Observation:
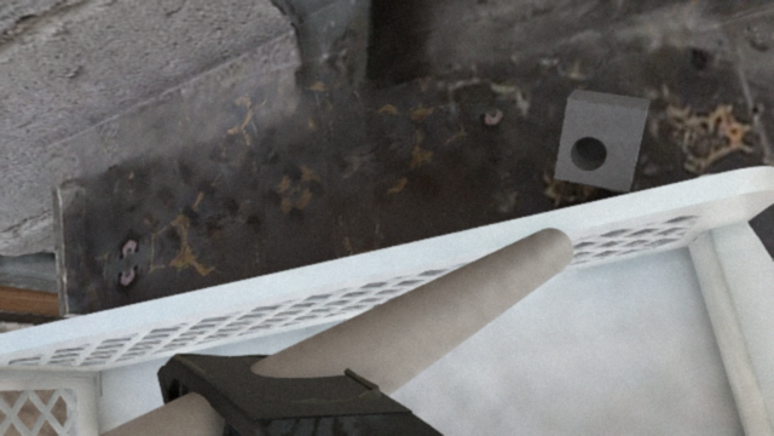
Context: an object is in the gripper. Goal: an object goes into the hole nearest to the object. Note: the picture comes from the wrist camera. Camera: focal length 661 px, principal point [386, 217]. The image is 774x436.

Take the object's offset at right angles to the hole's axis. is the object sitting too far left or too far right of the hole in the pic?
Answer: too far right

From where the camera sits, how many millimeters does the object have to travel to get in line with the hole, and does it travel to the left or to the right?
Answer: 3.3 mm, to the left

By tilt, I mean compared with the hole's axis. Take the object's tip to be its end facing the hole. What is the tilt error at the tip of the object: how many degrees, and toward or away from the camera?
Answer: 9° away from the camera

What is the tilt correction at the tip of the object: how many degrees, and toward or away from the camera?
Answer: 9° toward the camera

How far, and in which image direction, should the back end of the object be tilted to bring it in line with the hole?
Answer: 10° to the right

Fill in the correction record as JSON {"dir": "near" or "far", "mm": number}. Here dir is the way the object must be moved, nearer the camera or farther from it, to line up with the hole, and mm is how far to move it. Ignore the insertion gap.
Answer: {"dir": "near", "mm": 1.9}
